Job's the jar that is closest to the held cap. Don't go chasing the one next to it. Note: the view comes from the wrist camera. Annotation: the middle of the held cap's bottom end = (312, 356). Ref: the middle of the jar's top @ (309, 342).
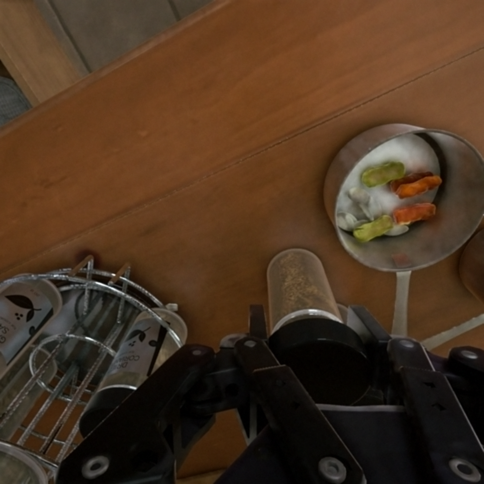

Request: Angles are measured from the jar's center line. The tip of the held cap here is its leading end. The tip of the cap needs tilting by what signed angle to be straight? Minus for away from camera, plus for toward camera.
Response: -2°
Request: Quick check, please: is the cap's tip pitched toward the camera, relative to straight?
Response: Yes
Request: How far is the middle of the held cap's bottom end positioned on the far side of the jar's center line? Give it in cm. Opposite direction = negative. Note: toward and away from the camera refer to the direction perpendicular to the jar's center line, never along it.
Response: -2.3
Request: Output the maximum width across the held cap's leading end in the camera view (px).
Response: 103 px
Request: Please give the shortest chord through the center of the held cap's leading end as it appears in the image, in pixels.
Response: 73 px
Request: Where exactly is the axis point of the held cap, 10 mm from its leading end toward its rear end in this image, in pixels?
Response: (316, 375)
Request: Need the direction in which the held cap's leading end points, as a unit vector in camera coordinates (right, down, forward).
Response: [0.04, -0.47, 0.88]
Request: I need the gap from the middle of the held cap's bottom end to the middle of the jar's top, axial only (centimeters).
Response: 3.3 cm
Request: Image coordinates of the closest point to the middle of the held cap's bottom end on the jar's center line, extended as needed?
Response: (319, 392)
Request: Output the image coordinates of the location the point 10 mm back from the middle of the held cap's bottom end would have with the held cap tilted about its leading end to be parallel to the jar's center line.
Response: (316, 374)
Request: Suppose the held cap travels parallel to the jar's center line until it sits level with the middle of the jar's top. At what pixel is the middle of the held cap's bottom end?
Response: (302, 309)
